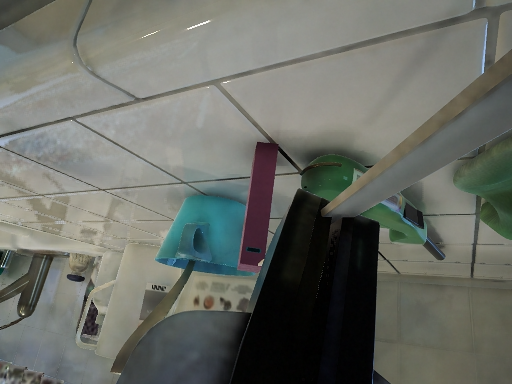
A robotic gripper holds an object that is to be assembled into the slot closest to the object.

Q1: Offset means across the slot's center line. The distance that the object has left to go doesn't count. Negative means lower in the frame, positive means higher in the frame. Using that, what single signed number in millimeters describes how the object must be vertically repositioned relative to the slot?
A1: +8.8 mm

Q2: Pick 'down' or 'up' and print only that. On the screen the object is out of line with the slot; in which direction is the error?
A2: down

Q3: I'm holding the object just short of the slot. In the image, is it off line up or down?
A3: down

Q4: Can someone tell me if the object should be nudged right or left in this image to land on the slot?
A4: It should be nudged left.

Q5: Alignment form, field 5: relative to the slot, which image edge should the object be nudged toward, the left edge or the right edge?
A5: Left edge

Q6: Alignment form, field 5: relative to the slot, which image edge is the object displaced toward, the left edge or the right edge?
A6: Right edge

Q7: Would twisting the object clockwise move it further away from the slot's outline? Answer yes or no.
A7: No

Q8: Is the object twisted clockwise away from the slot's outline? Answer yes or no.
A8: No

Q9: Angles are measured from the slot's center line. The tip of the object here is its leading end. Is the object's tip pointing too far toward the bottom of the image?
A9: No

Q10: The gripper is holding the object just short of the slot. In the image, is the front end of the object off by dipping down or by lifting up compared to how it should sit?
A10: up

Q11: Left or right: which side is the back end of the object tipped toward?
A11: Left

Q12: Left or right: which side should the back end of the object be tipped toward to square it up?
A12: Right

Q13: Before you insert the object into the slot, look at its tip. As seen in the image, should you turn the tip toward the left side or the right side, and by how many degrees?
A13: The left side, 1.6 degrees
